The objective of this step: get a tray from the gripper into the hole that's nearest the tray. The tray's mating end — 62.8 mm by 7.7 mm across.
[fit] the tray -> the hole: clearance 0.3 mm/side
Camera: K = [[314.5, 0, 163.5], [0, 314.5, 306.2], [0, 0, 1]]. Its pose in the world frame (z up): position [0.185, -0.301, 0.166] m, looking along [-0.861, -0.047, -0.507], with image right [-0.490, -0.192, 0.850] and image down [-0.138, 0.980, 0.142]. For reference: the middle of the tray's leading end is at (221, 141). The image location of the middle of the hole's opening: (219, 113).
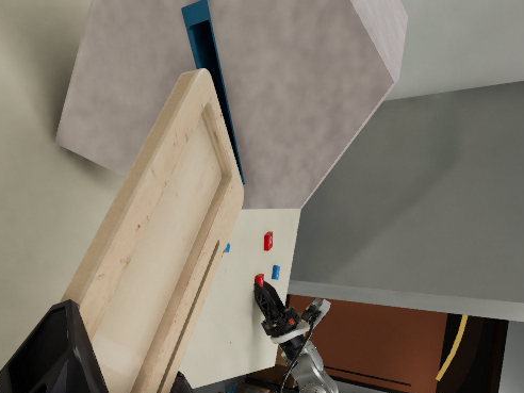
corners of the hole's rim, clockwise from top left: (187, 26), (208, 19), (241, 175), (225, 176)
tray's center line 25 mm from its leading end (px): (200, 189)
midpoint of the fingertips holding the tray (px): (137, 345)
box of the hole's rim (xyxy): [187, 19, 241, 176]
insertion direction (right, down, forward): [0.38, -0.84, 0.40]
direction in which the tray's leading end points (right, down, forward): [0.38, -0.88, 0.27]
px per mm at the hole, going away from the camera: 2.3
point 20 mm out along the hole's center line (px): (203, 142)
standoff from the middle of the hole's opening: 15.7 mm
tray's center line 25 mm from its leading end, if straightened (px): (201, 182)
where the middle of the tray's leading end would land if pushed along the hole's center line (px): (232, 118)
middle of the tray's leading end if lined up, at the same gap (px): (207, 135)

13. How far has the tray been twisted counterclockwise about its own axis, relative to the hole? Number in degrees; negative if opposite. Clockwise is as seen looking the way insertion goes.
0

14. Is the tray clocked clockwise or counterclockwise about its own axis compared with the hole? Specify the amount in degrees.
0 degrees

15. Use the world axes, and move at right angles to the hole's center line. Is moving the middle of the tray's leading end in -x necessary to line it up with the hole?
no

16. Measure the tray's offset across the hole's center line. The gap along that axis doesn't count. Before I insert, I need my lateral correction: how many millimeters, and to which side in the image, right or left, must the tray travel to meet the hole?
6.2 mm, left

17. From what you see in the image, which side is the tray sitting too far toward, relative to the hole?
The right

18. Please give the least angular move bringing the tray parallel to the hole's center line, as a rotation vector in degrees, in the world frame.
[3, -1, -7]

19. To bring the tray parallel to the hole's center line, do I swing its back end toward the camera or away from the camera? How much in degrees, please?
toward, 8 degrees

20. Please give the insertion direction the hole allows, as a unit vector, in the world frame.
[-0.41, -0.91, 0.00]
